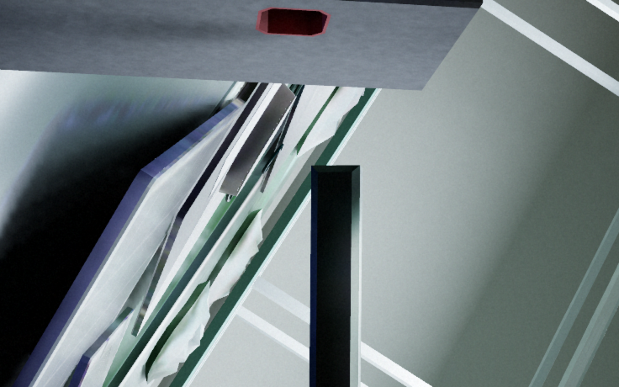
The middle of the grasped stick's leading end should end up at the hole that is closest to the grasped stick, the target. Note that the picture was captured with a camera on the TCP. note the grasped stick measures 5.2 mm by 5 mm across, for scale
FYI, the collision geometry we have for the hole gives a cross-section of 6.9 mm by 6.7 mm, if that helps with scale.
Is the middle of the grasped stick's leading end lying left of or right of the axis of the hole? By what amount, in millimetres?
Right, 5.0 mm

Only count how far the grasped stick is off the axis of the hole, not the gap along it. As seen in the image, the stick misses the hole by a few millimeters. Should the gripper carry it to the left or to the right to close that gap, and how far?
To the left, 5.0 mm

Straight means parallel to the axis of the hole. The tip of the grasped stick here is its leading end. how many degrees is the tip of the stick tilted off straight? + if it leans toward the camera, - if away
+9°

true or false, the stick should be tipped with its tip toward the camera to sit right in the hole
false

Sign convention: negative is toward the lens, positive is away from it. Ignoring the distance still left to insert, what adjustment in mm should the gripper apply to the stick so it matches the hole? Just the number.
-4.0

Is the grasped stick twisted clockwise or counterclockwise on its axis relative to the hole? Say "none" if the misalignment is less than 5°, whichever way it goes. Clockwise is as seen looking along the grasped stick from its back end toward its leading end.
Counterclockwise

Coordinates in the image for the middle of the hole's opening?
(292, 22)

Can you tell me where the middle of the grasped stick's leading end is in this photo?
(337, 166)

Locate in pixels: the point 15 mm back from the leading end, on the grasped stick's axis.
(335, 305)

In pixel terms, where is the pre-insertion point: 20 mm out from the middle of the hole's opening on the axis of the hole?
(289, 206)

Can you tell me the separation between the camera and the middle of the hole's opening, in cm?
11.1 cm

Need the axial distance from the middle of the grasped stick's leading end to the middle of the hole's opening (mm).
14.7 mm

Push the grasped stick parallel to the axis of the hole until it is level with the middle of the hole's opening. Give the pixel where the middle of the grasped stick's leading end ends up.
(338, 37)
